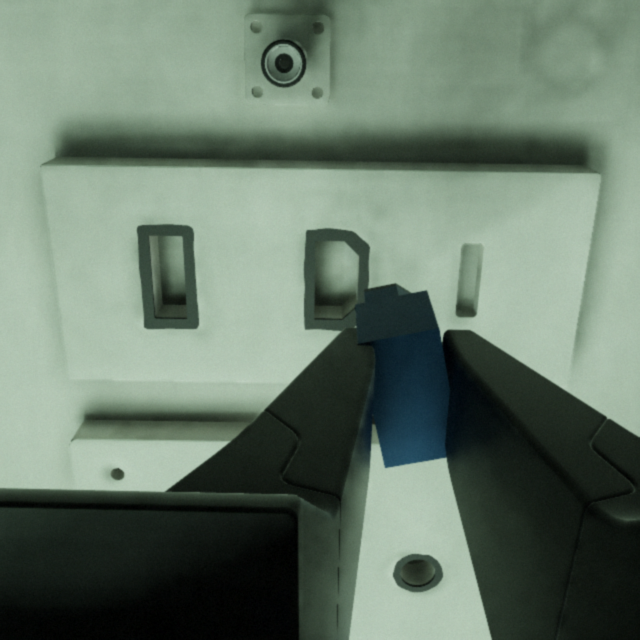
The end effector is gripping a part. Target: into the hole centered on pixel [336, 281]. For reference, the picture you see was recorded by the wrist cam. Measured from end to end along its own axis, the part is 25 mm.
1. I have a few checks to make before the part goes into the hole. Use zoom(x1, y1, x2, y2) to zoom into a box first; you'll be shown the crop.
zoom(220, 170, 540, 490)
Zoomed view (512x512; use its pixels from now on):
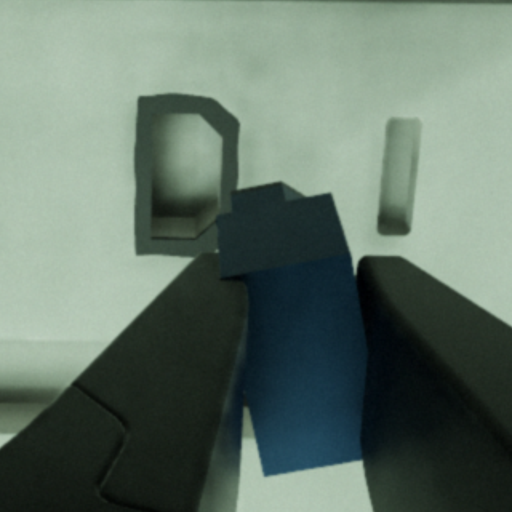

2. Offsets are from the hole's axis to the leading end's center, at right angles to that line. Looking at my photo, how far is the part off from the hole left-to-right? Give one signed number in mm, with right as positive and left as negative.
+11 mm

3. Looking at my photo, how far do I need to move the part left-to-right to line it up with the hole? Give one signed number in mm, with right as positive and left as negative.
-11 mm

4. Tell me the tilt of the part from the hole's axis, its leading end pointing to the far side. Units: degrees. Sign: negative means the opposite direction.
0

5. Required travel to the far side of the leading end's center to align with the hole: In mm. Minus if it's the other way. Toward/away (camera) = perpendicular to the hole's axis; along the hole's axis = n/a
0
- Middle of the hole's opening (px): [186, 178]
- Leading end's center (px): [284, 256]
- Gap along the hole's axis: 32 mm
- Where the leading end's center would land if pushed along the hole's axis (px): [262, 164]
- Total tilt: 1°
